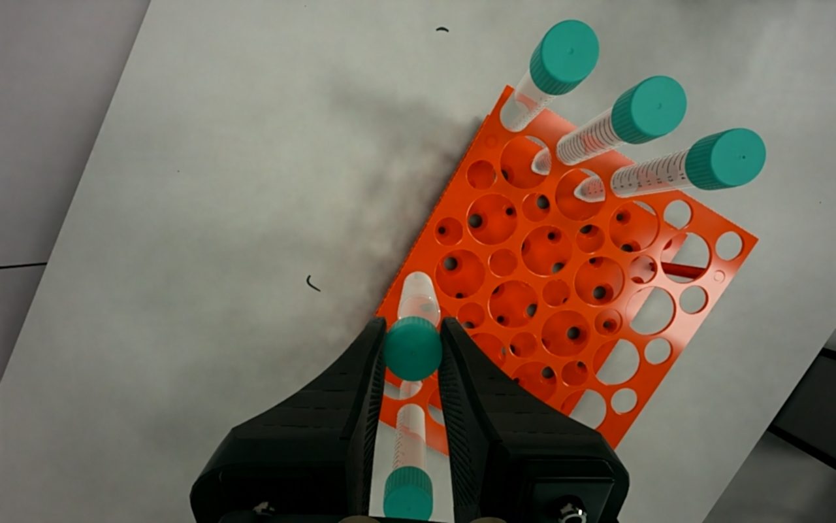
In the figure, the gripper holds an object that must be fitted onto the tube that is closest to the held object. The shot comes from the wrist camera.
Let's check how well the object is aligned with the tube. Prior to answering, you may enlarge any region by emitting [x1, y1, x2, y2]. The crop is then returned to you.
[320, 240, 480, 400]
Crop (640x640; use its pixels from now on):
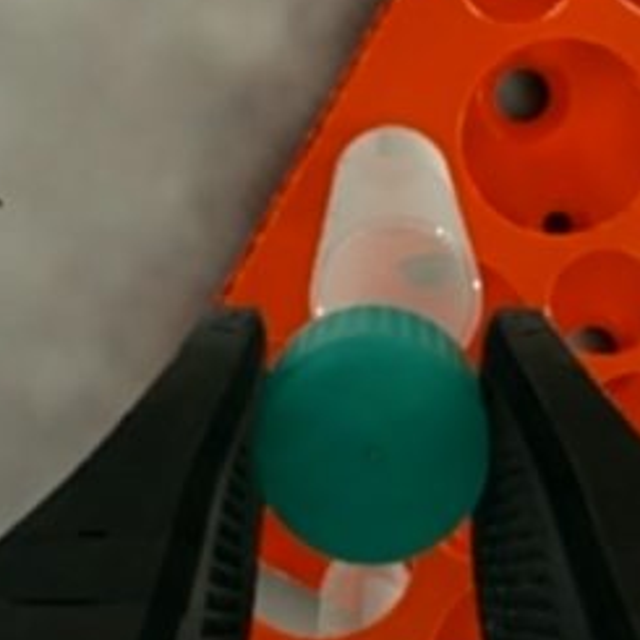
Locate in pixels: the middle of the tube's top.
x=395, y=299
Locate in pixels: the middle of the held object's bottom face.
x=372, y=413
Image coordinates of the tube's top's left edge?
x=309, y=299
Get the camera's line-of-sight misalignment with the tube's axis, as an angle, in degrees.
16.4°
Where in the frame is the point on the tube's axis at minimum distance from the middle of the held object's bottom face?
x=396, y=306
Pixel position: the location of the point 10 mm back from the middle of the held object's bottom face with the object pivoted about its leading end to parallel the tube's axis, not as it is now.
x=371, y=456
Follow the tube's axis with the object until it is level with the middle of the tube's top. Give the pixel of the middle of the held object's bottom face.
x=372, y=403
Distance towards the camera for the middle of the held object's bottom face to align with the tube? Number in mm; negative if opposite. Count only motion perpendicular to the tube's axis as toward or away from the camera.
10.5
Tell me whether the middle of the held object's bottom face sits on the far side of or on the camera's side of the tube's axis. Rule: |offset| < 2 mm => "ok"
Far side
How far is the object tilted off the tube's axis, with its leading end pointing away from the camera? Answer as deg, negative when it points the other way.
2.4
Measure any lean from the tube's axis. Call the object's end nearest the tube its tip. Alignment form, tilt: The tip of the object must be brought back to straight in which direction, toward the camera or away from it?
The tip must be brought back 2.4° toward the camera.
